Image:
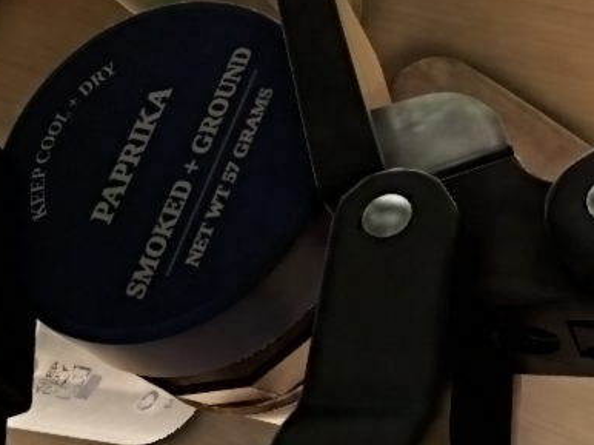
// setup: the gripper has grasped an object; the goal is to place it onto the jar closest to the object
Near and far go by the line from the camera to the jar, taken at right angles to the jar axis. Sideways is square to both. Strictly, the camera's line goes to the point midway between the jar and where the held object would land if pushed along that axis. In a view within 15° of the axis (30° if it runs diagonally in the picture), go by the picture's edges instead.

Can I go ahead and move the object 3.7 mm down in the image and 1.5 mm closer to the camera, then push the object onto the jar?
Not yet. Swing the object's tail end 9° down in the image, pivoting on its leading end. Then make that move, and push it straight on.

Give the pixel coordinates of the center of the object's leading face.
[190, 200]

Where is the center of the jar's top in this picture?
[205, 238]

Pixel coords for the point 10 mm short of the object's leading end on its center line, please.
[158, 168]

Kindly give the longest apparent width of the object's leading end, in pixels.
361 px

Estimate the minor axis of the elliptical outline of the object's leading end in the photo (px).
291 px

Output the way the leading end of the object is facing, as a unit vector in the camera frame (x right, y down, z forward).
[0.44, 0.48, 0.76]

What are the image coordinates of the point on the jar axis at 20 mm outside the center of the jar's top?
[130, 199]

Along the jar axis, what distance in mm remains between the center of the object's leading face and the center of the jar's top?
5.8 mm

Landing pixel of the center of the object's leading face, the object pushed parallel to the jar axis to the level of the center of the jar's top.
[209, 211]
